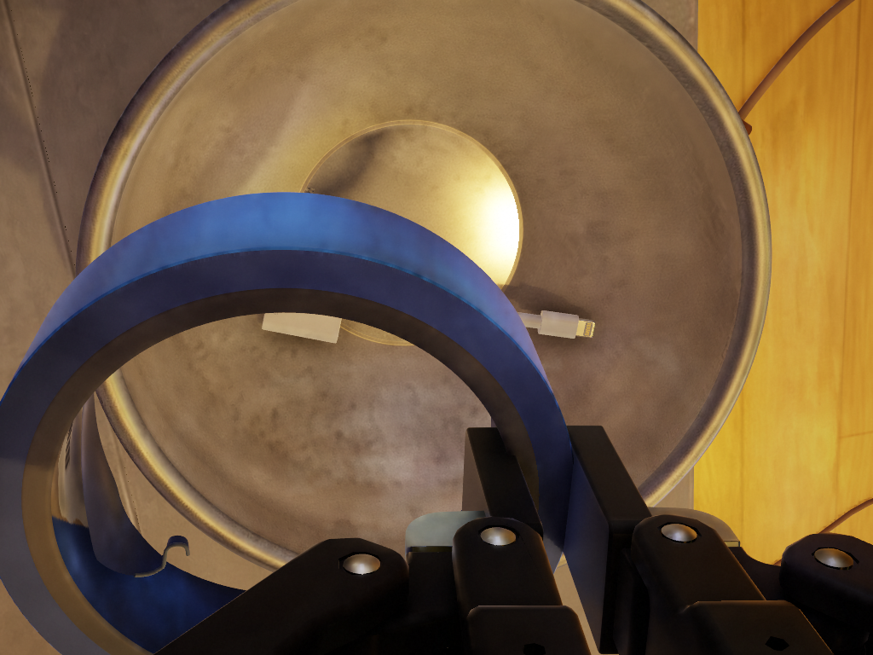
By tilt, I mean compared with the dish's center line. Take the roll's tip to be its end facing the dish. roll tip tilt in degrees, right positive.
2

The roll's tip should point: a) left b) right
a

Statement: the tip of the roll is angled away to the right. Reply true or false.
true

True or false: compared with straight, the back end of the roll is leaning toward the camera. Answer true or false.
false

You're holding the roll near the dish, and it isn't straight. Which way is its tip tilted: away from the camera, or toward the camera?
toward

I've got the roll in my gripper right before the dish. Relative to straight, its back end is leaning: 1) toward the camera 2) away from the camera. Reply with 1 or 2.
2

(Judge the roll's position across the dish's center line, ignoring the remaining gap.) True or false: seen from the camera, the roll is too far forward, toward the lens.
True

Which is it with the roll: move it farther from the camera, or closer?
Move it farther from the camera, 19.6 mm.

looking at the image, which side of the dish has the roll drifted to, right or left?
left

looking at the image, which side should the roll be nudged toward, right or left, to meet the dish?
right
